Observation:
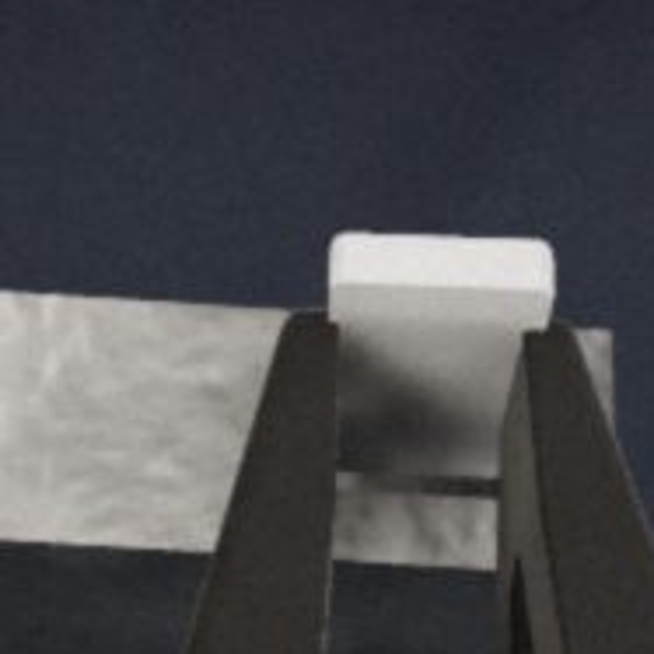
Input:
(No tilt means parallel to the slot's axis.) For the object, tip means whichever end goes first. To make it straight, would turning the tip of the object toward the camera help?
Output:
No
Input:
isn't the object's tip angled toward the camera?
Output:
yes
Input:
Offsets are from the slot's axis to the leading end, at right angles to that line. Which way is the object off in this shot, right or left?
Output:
It's off to the right.
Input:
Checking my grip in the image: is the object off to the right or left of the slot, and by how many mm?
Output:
Right, 1.0 mm
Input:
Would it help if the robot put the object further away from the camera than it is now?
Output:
Yes
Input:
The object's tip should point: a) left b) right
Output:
a
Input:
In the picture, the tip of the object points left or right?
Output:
right
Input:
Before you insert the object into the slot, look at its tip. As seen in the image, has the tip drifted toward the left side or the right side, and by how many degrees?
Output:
The right side, 5 degrees
